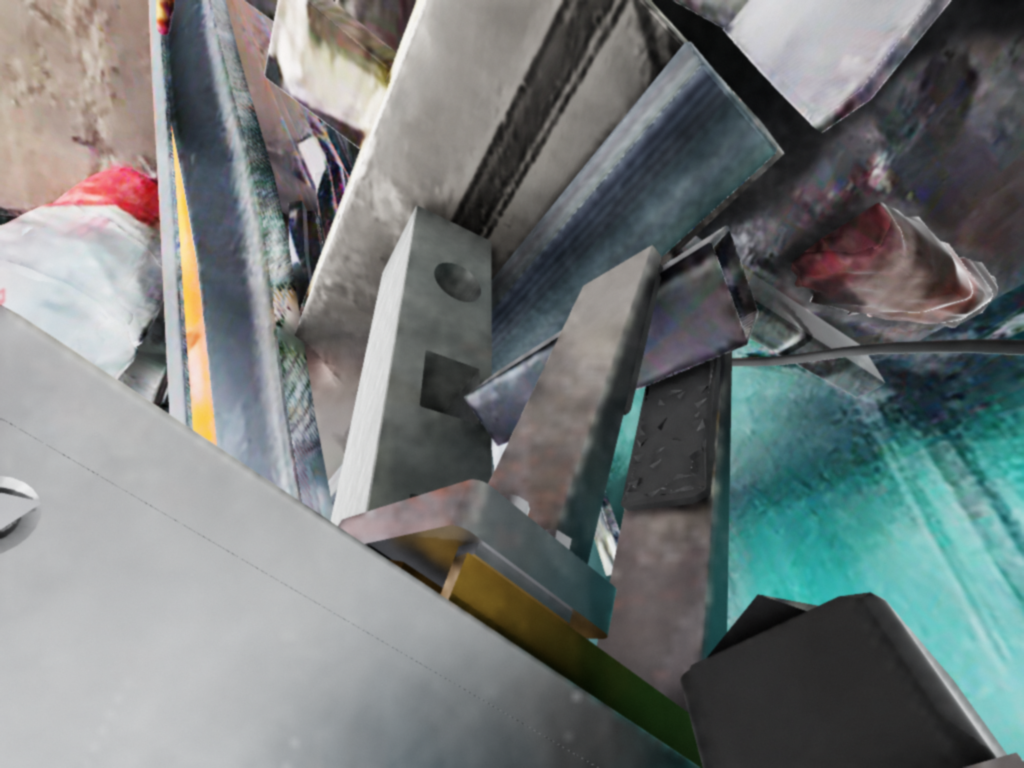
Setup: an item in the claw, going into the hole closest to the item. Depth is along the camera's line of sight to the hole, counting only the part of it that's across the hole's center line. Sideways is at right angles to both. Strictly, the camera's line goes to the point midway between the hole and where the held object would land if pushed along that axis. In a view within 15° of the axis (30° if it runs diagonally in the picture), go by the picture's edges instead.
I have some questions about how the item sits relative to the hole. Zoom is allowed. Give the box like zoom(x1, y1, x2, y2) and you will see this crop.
zoom(360, 190, 790, 620)
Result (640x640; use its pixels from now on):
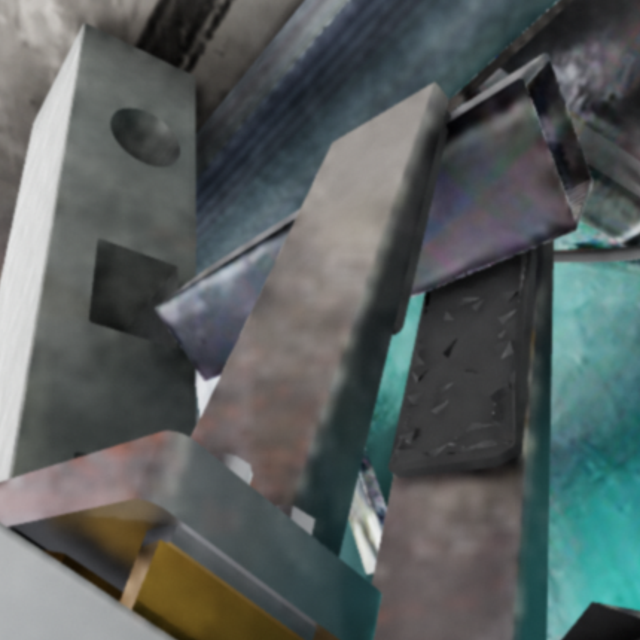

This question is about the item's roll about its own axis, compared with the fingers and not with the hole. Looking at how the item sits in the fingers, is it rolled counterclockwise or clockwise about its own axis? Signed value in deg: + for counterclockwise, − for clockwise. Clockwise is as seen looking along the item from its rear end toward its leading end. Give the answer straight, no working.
-21

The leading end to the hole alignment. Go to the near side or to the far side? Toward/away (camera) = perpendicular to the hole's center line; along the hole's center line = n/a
Far side

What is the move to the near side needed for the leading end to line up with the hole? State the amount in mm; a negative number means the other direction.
-2.6

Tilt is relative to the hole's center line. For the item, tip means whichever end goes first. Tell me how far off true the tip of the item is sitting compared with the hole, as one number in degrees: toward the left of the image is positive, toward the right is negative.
14°

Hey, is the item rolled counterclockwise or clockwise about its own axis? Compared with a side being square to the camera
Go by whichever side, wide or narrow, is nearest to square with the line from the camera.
Counterclockwise

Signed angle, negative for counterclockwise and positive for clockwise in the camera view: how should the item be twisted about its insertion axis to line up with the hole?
-39°
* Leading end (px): (206, 321)
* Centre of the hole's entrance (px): (136, 292)
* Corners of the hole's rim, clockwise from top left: (97, 237), (178, 266), (176, 348), (88, 321)
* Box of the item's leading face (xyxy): [152, 265, 254, 384]
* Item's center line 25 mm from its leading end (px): (279, 283)
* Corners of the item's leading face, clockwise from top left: (152, 308), (210, 265), (254, 333), (202, 384)
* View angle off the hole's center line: 44°
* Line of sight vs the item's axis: 49°
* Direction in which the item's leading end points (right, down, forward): [-0.69, 0.38, 0.62]
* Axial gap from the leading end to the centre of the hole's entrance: 11.2 mm
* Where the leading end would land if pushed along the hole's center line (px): (184, 344)
